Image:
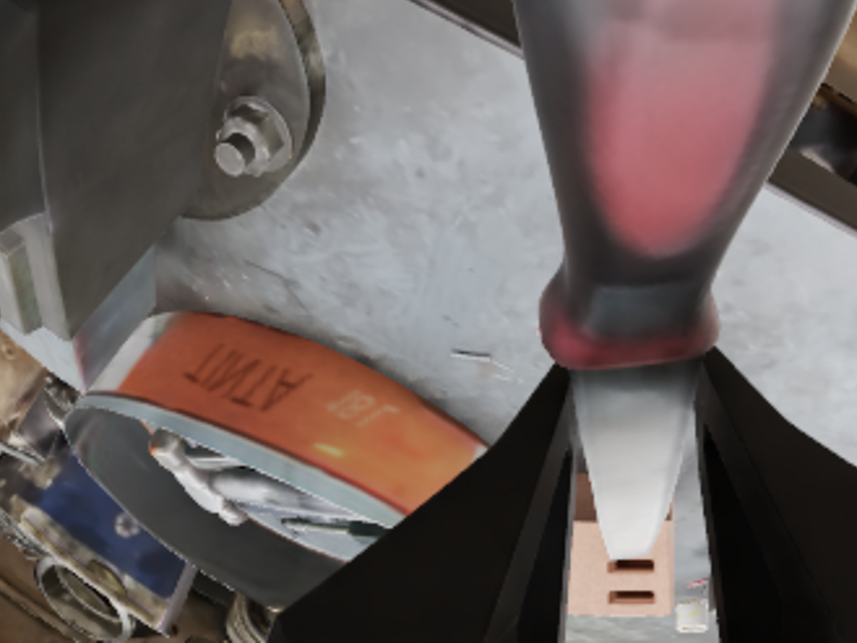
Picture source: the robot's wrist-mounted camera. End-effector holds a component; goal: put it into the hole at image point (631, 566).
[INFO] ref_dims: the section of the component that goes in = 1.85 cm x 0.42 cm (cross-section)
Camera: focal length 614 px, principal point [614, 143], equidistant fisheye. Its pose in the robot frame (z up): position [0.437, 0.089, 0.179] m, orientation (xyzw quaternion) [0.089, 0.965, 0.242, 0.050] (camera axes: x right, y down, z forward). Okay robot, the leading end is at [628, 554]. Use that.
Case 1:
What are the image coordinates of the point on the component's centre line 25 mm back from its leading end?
[629, 543]
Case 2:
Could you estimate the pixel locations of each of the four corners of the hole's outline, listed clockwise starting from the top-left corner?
[607, 560], [654, 559], [654, 573], [607, 574]
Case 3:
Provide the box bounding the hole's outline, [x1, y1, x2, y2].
[607, 559, 654, 574]
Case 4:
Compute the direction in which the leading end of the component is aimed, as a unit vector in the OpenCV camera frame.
[0.01, 0.75, 0.66]
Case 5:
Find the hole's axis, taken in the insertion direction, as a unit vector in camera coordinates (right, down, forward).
[0.13, 0.57, 0.81]
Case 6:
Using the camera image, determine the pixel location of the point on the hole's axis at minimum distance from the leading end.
[627, 569]
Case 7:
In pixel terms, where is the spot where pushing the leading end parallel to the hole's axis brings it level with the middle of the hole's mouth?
[632, 552]
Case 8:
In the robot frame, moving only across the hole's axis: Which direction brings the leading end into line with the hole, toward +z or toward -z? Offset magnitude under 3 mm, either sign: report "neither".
+z
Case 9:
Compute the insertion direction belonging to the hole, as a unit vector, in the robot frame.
[0.07, 0.89, -0.45]
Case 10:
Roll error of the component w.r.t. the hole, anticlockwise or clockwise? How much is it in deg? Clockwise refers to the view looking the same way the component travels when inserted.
9° anticlockwise
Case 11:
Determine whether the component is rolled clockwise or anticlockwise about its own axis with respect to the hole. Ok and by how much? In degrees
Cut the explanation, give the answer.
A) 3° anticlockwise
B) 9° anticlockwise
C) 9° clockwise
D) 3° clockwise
B
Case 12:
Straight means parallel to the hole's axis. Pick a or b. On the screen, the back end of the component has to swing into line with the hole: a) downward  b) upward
a
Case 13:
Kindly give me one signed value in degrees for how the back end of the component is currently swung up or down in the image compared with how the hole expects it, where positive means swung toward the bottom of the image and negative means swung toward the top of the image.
-13°
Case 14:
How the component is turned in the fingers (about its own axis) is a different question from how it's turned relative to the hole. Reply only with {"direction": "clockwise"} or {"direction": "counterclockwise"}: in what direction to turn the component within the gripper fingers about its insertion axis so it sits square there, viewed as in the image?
{"direction": "clockwise"}
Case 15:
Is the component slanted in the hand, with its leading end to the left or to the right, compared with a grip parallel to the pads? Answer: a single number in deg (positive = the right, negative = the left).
-1
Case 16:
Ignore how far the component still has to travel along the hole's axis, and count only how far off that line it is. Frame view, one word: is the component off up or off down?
up
